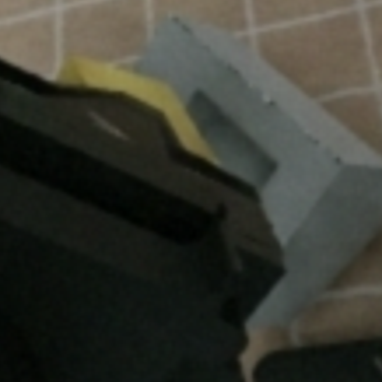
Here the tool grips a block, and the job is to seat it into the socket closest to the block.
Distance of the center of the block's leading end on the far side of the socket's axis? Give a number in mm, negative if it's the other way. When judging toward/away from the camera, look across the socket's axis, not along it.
-6.3
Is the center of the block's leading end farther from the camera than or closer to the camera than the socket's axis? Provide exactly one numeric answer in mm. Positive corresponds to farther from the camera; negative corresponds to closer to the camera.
-6.3
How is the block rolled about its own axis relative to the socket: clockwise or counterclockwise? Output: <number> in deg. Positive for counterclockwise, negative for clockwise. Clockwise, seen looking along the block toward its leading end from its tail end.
-3
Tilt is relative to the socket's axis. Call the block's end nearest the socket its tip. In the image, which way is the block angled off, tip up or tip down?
Tip down
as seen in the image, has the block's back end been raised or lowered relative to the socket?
it's been raised.
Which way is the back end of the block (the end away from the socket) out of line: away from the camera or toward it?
Away from the camera
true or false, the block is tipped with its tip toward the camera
true
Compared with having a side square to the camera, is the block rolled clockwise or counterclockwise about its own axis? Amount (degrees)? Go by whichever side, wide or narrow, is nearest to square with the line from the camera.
31° clockwise
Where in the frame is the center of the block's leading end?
[158, 169]
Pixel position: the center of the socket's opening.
[204, 173]
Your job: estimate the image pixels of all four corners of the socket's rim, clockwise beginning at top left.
[198, 87], [281, 164], [210, 265], [137, 181]
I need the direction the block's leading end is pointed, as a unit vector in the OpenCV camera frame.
[0.74, 0.29, 0.61]
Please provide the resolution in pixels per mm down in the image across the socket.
3.2
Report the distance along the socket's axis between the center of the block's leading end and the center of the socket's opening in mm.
30.5 mm
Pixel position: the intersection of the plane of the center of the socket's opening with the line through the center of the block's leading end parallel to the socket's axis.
[220, 172]
